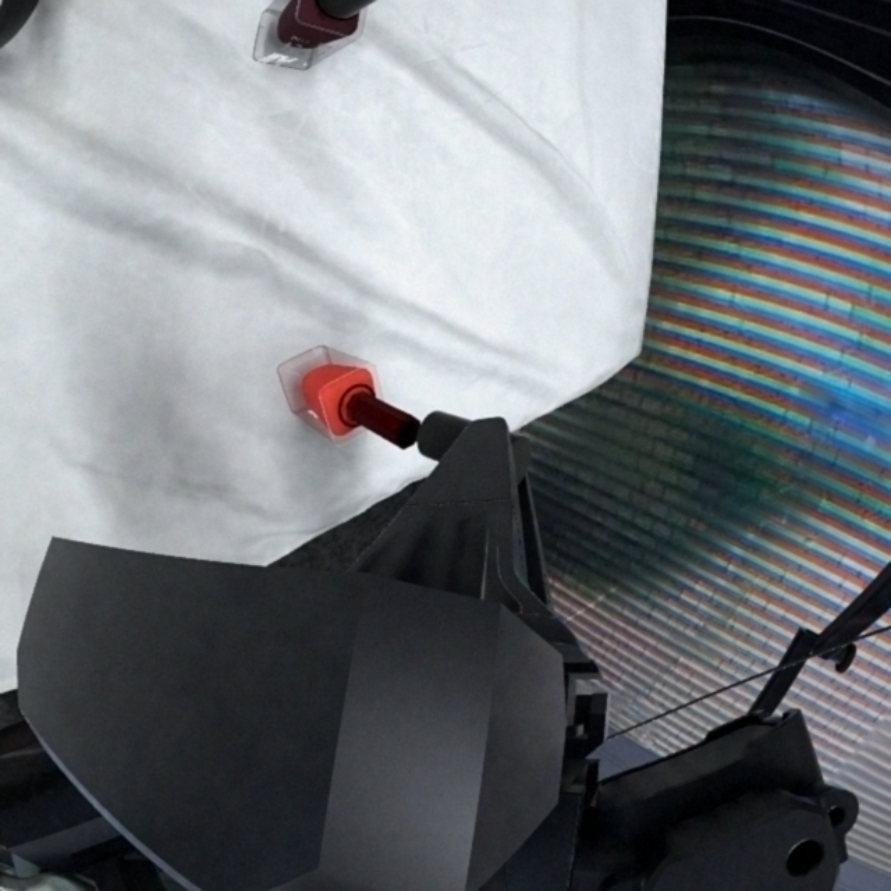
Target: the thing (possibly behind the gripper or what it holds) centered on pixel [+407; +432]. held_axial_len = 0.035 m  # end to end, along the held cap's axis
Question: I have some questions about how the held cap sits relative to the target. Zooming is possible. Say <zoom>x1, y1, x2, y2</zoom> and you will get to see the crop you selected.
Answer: <zoom>370, 350, 550, 530</zoom>
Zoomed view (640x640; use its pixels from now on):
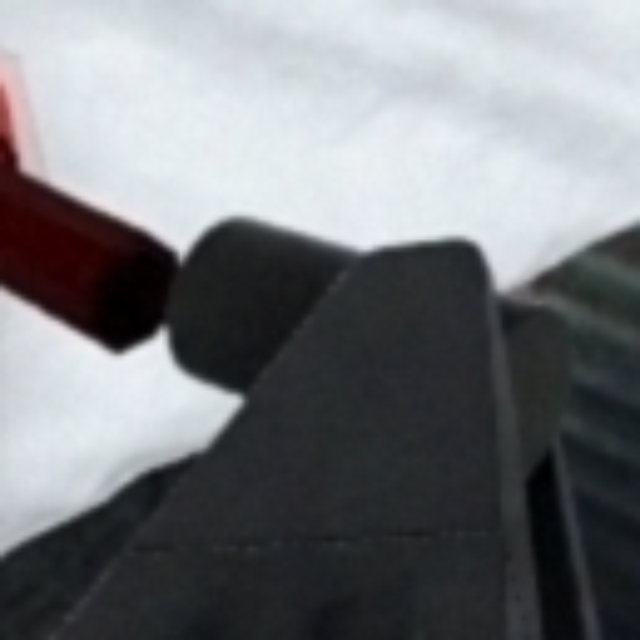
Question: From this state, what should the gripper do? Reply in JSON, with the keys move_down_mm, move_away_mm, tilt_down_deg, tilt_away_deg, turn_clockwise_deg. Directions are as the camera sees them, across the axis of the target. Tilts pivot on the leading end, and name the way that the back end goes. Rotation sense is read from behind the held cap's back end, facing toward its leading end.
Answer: {"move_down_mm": 3.7, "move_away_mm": -5.0, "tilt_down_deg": 6, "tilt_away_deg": -3, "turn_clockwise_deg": 0}
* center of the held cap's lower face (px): [223, 298]
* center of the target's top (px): [132, 294]
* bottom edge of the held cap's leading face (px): [190, 378]
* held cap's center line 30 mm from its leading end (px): [481, 386]
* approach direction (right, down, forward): [-0.68, -0.35, 0.64]
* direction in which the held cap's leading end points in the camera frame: [-0.76, -0.27, 0.59]
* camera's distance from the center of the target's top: 15.7 cm
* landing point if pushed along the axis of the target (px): [181, 277]
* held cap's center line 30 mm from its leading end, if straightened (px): [457, 416]
